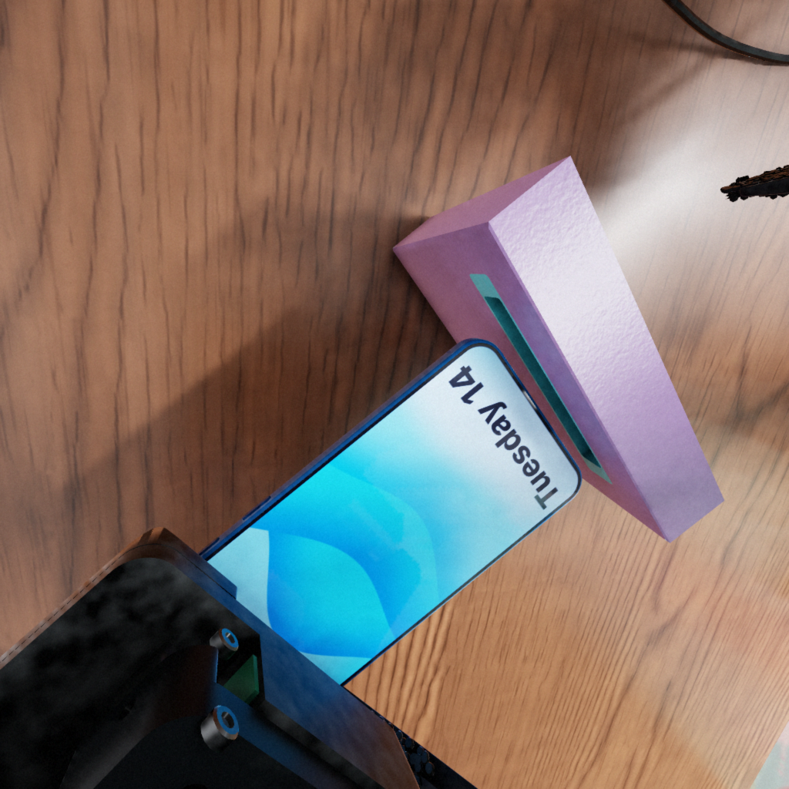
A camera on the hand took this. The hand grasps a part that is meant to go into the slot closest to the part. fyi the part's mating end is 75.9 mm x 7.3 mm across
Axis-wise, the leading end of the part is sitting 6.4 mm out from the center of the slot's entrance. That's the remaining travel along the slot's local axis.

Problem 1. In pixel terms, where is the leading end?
(538, 409)

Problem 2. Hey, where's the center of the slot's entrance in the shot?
(546, 388)

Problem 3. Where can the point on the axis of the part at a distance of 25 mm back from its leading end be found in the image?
(484, 453)

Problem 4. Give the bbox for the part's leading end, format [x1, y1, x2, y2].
[485, 337, 586, 476]

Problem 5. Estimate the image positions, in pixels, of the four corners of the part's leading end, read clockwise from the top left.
(485, 337), (494, 338), (586, 476), (574, 469)

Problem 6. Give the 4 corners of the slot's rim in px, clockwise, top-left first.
(483, 296), (499, 298), (602, 469), (582, 456)

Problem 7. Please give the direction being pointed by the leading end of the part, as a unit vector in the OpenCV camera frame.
[0.78, -0.63, 0.01]

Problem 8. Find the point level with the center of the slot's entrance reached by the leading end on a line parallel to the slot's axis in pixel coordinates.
(552, 398)

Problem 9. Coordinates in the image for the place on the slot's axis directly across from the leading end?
(532, 399)

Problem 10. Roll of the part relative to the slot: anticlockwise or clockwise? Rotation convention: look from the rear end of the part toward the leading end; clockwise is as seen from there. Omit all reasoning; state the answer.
anticlockwise

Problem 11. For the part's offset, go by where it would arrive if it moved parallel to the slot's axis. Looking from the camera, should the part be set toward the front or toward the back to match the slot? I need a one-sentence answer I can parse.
It should be set toward the front.

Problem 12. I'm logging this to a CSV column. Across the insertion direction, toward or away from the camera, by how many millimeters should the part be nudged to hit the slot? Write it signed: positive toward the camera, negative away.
4.1

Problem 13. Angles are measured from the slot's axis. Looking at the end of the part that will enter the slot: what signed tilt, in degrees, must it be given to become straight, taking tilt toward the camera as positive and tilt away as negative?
1.6°

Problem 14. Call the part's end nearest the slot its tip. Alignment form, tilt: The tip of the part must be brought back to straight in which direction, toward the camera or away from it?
The tip must be brought back 1.6° toward the camera.

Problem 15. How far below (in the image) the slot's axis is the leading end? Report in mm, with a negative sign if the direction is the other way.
4.0

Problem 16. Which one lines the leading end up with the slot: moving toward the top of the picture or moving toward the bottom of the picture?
up

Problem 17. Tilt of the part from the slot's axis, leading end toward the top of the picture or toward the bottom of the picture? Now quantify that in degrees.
0.5 degrees up

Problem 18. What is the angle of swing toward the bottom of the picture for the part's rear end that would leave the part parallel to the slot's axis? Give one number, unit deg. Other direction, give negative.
-0.5
